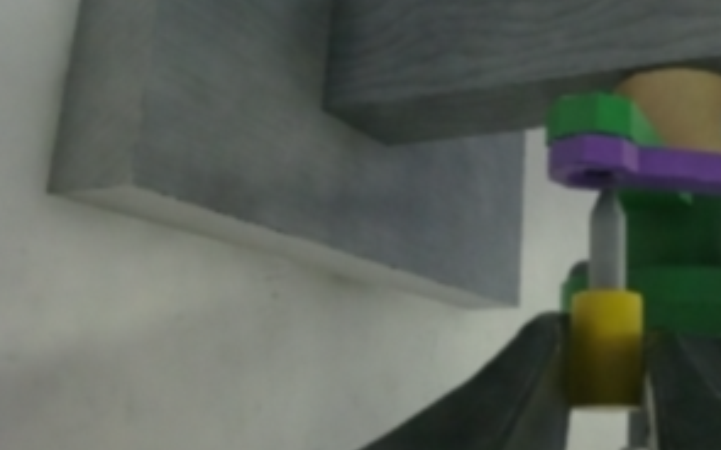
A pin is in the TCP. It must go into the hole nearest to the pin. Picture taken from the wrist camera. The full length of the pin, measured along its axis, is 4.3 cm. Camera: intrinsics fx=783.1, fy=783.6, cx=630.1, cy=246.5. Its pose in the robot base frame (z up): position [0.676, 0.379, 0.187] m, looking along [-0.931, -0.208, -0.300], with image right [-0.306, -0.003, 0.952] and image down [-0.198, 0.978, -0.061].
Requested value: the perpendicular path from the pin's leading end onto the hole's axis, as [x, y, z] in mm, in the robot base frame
[1.4, 0.0, -2.4]
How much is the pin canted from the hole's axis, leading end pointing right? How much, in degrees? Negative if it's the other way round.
0
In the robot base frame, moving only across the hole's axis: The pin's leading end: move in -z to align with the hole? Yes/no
Yes
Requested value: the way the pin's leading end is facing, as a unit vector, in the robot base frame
[-0.08, -1.00, -0.03]
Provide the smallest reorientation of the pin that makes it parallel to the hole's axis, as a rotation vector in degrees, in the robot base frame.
[-2, 0, 4]
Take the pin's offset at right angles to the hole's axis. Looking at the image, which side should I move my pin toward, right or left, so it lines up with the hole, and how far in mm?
Left, 2.8 mm
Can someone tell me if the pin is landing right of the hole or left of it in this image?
It's landing right of it.
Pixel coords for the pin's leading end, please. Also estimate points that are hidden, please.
(607, 189)
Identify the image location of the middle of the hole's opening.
(594, 177)
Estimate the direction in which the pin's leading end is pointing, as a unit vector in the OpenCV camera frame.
[0.00, -0.96, 0.29]
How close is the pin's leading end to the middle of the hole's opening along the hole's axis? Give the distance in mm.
2.2 mm
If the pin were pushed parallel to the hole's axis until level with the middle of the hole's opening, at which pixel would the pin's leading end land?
(608, 178)
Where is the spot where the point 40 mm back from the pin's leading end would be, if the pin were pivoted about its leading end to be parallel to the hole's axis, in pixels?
(604, 393)
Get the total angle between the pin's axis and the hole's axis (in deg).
5°
